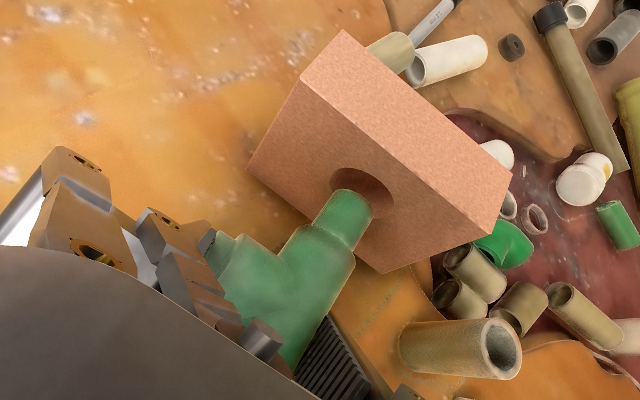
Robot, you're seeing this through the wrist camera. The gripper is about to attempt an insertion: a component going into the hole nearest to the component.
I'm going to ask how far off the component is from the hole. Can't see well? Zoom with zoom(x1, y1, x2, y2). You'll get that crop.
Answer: zoom(210, 130, 480, 400)
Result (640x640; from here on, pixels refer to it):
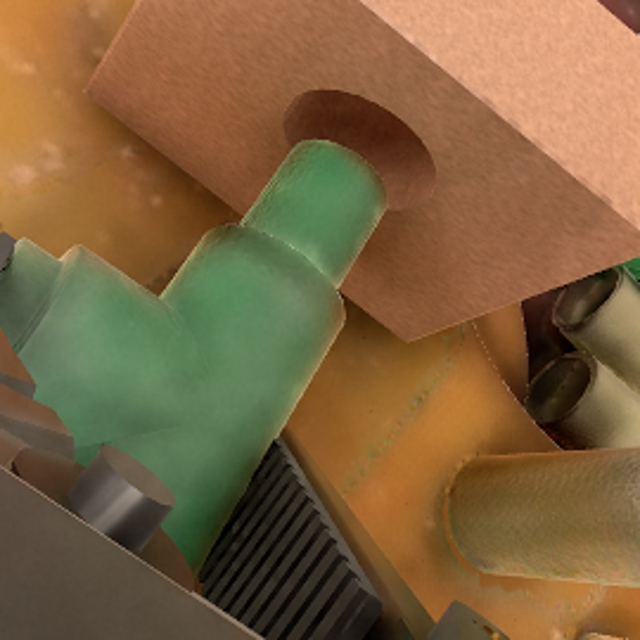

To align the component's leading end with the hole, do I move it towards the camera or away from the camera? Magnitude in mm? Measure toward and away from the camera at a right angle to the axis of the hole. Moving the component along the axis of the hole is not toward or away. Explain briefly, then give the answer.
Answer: Leading end at (339, 177), hole at (357, 152)
Gap along the axis ≈ 3.1 mm
Pushed straight in, it lands at (347, 165)
Its miss has a component of 16.4 px away from the camera
Scale that way ≈ 3.15 px/mm
Offset = 16.4 / 3.15 = 5.2 mm
So: towards, 5.2 mm

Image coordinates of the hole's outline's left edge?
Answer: (285, 108)

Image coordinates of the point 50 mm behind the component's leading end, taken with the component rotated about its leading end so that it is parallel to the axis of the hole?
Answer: (195, 411)

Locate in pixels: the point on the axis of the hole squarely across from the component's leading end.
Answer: (349, 164)

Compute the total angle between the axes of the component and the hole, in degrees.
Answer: 1 deg
